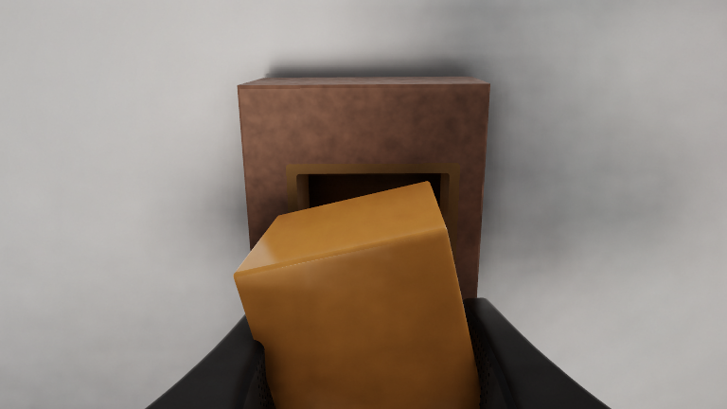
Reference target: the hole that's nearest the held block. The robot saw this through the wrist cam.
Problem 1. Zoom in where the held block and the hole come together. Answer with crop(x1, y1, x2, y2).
crop(170, 89, 490, 409)
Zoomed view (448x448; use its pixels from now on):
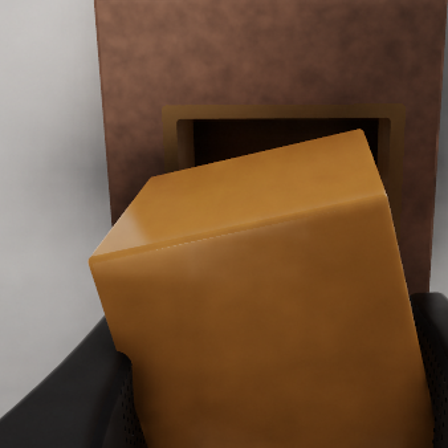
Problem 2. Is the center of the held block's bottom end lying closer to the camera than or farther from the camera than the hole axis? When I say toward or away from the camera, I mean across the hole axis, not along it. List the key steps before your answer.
Leading end at (279, 253), hole at (283, 218)
Gap along the axis ≈ 9.4 mm
Pushed straight in, it lands at (280, 233)
Its miss has a component of 15.4 px farther from the camera
Scale that way ≈ 4.65 px/mm
Offset = 15.4 / 4.65 = 3.3 mm
Answer: Farther
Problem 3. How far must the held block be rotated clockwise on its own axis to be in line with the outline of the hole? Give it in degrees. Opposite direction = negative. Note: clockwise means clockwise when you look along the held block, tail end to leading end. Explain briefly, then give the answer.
Across its leading end, its midline runs from (176, 274) to (384, 231)
Matched to the hole, that would run from (173, 251) to (386, 254)
So it's rolled about 13° counterclockwise
Answer: +13
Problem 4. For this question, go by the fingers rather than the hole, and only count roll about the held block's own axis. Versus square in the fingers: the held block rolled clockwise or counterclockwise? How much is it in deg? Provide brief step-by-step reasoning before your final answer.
Across its leading end, its midline runs from (176, 274) to (384, 231)
Square in the fingers, that would run from (173, 251) to (386, 255)
So it's rolled about 14° counterclockwise
Answer: 14° counterclockwise
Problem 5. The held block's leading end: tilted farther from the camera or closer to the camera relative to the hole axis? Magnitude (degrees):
3° farther
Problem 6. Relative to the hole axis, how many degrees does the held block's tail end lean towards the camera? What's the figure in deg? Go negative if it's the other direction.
+3
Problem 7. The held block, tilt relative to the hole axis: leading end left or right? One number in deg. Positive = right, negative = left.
0
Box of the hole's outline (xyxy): [175, 117, 391, 311]
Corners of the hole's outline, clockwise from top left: (175, 117), (391, 118), (383, 311), (185, 309)
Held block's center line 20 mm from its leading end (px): (274, 299)
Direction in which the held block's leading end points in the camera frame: [0.05, -0.25, 0.97]
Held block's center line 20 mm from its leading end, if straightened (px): (275, 305)
